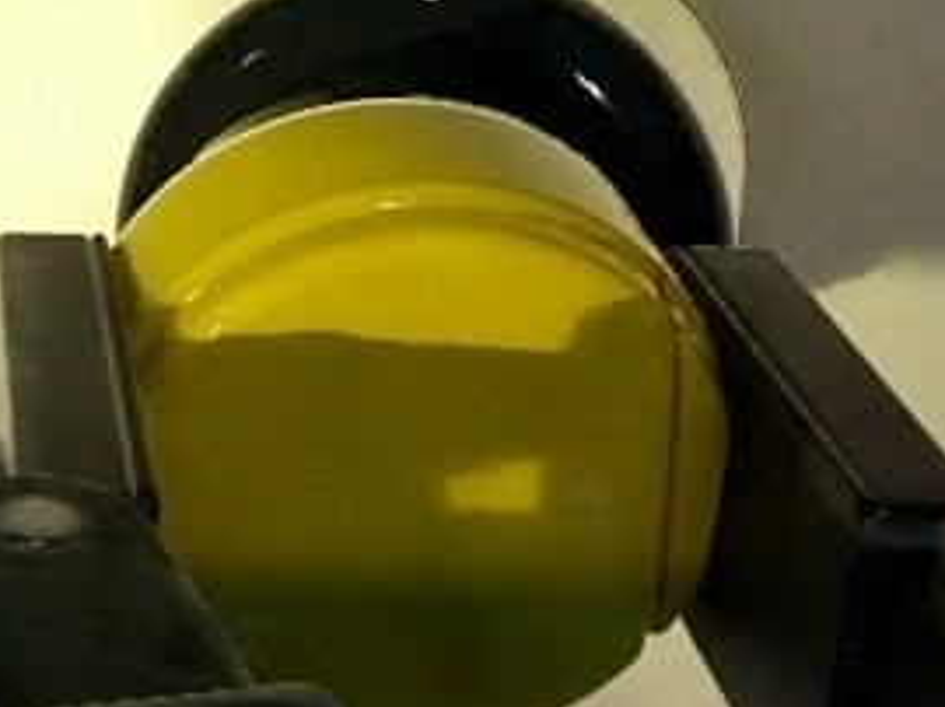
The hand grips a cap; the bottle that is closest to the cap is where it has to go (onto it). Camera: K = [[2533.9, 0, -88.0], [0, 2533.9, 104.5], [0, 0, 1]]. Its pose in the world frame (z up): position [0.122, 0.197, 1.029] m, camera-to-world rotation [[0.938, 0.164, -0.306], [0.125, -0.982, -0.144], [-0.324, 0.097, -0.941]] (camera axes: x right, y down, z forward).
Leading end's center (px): [369, 363]
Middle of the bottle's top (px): [358, 316]
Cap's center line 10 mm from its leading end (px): [397, 448]
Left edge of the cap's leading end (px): [73, 396]
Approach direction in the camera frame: [0.32, -0.10, 0.94]
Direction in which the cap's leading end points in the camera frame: [-0.02, -0.45, 0.89]
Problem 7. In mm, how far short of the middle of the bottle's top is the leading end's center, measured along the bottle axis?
Can't tell exactly when looking along the axis: about 0 to 18 mm. A side view would help.
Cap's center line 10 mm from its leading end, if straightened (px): [345, 394]
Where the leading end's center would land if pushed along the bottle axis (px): [391, 336]
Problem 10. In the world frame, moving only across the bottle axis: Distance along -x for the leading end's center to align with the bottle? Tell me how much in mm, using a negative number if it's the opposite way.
2.5
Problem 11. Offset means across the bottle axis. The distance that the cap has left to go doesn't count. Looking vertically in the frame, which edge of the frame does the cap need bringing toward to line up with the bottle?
The top edge
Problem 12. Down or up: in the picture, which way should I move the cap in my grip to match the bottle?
up
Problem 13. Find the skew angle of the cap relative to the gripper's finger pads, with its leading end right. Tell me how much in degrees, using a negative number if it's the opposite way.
-1
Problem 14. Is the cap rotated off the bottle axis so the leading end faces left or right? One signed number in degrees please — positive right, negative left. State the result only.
-19
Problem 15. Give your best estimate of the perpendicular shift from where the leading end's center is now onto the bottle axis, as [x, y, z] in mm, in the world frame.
[-2.5, 0.9, 0.0]
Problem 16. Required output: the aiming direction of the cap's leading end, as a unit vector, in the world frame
[-0.36, 0.31, -0.88]
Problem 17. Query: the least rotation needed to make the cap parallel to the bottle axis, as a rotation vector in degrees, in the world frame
[-19, -22, 0]
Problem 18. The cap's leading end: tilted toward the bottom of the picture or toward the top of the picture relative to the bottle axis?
Up
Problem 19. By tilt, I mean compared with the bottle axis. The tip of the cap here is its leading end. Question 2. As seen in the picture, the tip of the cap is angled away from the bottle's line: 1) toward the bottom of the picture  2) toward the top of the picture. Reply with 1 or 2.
2
